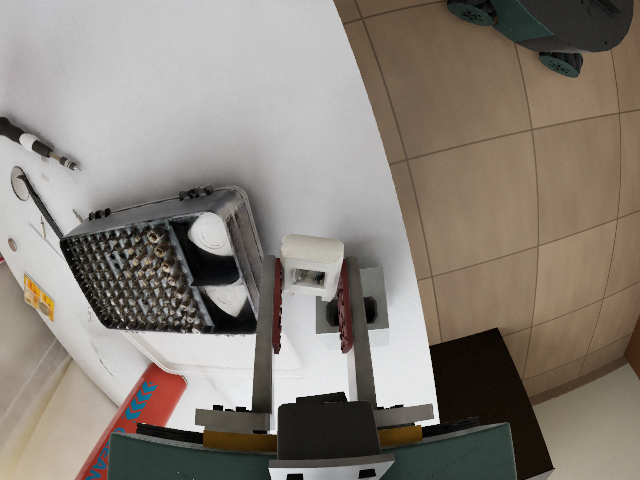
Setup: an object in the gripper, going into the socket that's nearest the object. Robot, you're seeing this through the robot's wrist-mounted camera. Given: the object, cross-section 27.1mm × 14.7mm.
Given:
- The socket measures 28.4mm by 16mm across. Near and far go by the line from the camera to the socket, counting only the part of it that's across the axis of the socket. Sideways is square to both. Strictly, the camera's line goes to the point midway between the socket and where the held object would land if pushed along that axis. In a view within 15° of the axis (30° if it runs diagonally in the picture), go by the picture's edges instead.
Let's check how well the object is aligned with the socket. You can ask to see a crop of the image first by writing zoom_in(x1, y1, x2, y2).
zoom_in(250, 170, 440, 360)
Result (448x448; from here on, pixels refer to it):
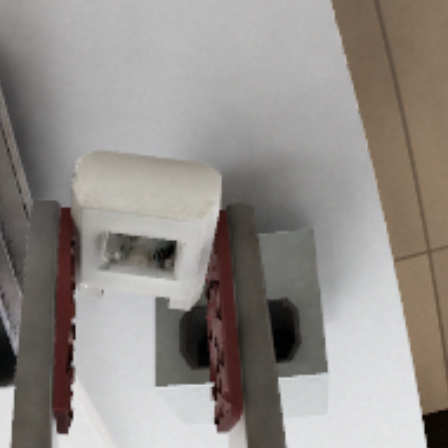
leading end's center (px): (138, 285)
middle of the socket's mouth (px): (239, 333)
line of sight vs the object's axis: 34°
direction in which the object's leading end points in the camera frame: [-0.07, 0.68, 0.73]
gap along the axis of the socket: 37.5 mm
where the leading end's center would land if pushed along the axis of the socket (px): (170, 341)
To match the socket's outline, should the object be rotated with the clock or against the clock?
against
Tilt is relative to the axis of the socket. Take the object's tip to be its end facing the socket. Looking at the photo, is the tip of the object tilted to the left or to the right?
To the left.
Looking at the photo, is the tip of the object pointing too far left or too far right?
It's pointing too far left.
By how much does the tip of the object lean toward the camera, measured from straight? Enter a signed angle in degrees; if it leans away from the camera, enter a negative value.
4°
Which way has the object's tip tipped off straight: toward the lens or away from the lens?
Toward the lens, by 4°.
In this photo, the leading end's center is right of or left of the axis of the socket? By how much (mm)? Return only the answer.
17.1 mm left
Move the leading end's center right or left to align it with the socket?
right
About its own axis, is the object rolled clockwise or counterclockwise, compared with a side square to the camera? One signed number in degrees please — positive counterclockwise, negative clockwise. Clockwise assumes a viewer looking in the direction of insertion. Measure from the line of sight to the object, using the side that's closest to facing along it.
-3
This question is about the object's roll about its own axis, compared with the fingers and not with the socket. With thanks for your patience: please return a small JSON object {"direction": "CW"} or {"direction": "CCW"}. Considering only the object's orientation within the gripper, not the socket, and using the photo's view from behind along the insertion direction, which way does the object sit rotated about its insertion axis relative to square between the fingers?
{"direction": "CW"}
